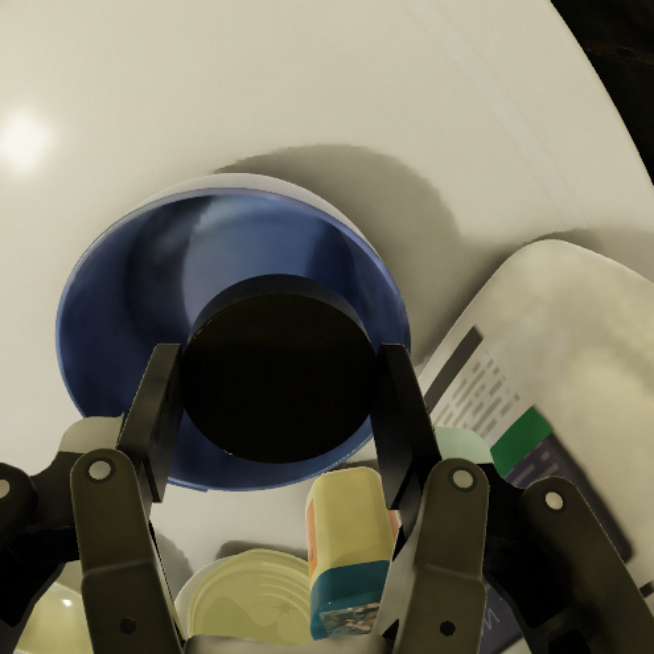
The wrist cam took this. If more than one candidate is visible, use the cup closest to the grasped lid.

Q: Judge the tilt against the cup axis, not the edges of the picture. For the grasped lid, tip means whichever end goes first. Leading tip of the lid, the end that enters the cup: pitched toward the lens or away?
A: Away

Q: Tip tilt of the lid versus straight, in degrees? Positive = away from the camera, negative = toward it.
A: +3.3°

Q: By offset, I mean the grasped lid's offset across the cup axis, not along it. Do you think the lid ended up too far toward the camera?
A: Yes

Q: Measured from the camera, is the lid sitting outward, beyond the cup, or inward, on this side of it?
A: Inward

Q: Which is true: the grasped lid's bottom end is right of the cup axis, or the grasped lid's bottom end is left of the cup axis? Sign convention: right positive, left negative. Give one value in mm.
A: 13.5
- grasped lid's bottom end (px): [278, 360]
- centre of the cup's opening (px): [228, 369]
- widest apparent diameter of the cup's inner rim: 345 px
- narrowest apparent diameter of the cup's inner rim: 292 px
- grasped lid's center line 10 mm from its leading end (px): [279, 380]
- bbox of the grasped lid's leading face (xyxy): [186, 273, 368, 432]
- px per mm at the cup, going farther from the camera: 2.9
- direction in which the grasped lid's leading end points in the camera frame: [-0.04, -0.47, 0.88]
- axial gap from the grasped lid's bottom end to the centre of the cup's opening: 6.3 mm
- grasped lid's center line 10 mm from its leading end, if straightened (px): [278, 381]
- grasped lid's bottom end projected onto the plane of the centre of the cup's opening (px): [277, 347]
